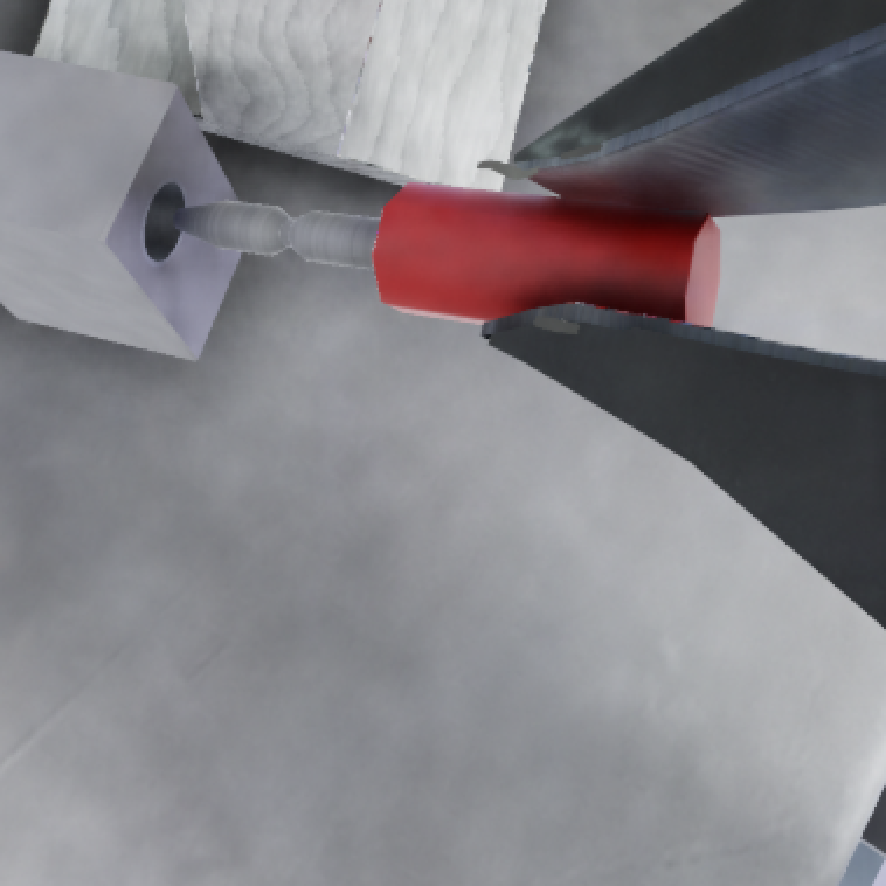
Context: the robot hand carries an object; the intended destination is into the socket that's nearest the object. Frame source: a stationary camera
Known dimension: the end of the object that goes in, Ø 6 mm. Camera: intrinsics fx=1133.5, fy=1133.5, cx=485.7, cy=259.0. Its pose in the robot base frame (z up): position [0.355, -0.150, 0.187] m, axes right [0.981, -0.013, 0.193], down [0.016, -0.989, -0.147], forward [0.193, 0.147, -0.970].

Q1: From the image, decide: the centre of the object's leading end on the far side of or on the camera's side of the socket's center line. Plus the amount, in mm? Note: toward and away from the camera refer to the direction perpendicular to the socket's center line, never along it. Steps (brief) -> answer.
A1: Leading end at (178, 219), socket at (165, 222)
Gap along the axis ≈ 1.7 mm
Pushed straight in, it lands at (166, 216)
Its miss has a component of 0.2 px towards the camera
Scale that way ≈ 3.71 px/mm
Offset = 0.2 / 3.71 = 0.1 mm
Final answer: camera's side, 0.1 mm
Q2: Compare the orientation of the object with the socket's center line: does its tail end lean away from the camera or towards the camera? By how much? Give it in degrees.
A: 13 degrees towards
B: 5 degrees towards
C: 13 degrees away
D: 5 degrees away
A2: A
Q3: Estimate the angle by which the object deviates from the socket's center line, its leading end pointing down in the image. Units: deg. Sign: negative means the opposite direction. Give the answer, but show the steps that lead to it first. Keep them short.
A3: Leading end at (178, 219)
50 mm back along its center line: (549, 266)
If it were straight, that would be at (566, 301)
The difference has a component of 29.7 px up in the image
At about 8.88 px/mm, that's 29.7 / 8.88 = 3.3 mm
Its tail end leans asin(3.3 / 50) = 4° that way, so its leading end points down in the image
Final answer: 4
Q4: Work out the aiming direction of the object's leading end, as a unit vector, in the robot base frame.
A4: [-0.81, 0.19, -0.55]
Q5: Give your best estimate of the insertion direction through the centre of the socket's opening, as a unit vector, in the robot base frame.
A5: [-0.91, 0.24, -0.34]
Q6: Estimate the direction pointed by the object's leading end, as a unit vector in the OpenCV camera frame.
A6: [-0.91, -0.12, 0.40]
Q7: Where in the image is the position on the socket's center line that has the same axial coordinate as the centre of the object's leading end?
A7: (177, 224)
